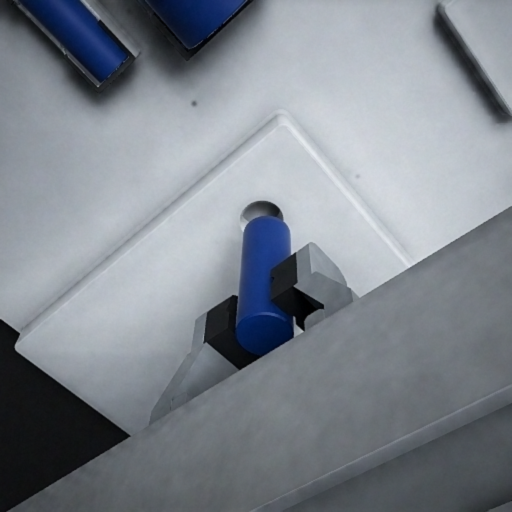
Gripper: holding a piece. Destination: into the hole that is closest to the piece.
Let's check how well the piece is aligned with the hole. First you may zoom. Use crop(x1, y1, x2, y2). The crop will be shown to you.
crop(150, 110, 420, 380)
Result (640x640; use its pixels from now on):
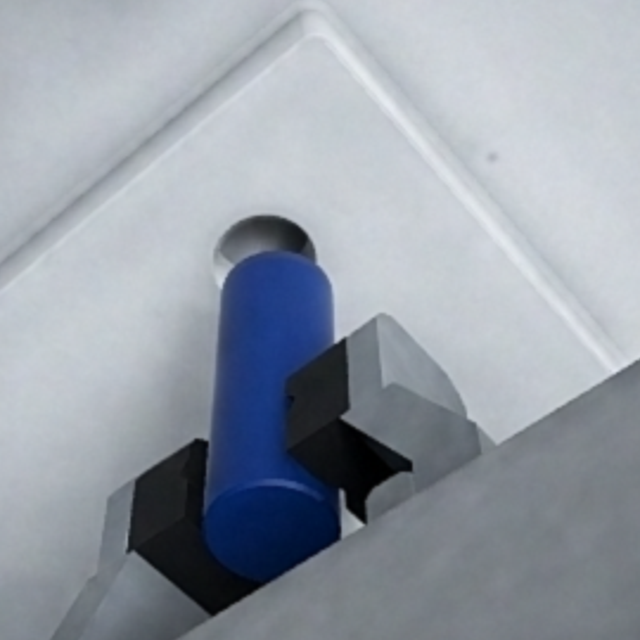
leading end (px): (277, 296)
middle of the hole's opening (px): (264, 263)
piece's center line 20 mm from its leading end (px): (275, 380)
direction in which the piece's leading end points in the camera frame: [0.03, -0.59, 0.81]
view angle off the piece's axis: 34°
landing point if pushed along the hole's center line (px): (268, 218)
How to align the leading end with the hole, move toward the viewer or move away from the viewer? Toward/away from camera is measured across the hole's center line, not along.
away
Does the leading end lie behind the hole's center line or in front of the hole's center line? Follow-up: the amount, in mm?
8 mm in front
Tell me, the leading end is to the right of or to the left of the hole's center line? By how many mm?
1 mm right
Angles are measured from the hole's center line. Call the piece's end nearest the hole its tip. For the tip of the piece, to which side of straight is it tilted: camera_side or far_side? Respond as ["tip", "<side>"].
["tip", "camera_side"]
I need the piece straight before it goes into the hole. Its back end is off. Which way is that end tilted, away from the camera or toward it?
Away from the camera.
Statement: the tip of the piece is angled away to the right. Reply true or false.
true
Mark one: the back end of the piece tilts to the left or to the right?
left
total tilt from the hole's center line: 8°
